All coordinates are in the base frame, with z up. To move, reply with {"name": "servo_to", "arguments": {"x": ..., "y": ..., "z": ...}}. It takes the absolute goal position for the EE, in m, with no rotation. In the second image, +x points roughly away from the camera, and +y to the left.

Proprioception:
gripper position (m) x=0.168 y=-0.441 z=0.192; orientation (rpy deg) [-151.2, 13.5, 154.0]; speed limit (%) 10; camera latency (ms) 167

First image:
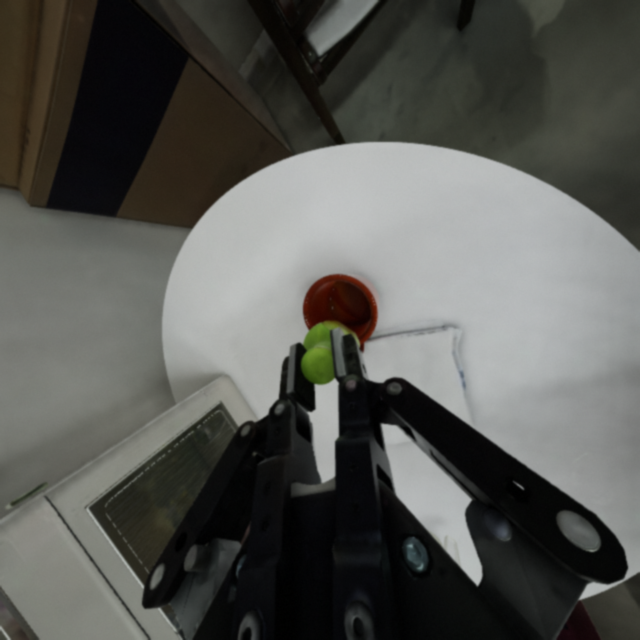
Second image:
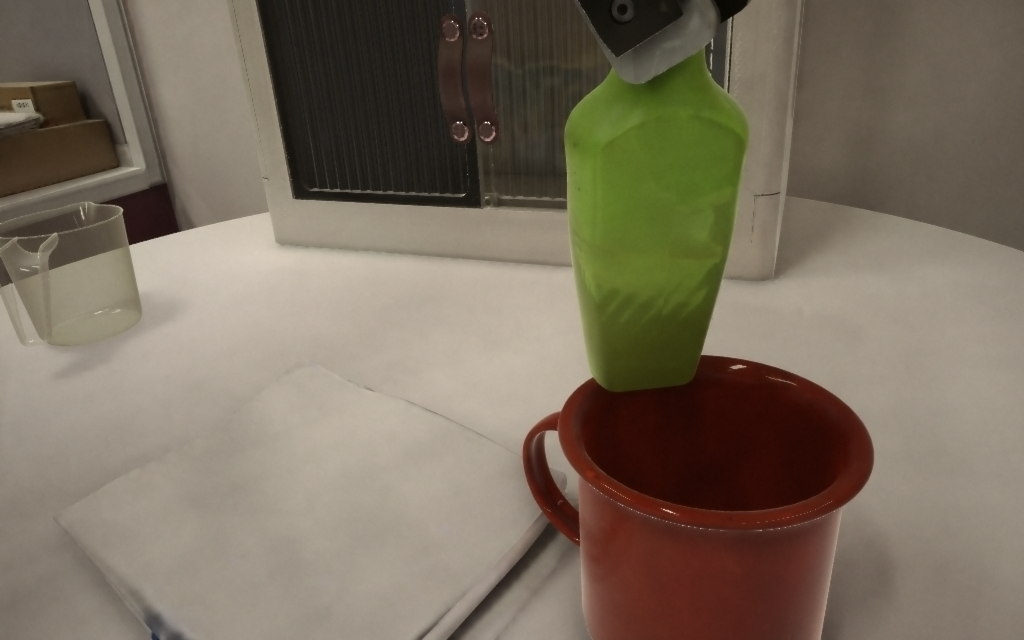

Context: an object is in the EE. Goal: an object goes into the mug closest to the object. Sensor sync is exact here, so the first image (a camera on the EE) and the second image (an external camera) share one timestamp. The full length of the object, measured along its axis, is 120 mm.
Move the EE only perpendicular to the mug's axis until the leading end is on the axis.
{"name": "servo_to", "arguments": {"x": 0.158, "y": -0.461, "z": 0.192}}
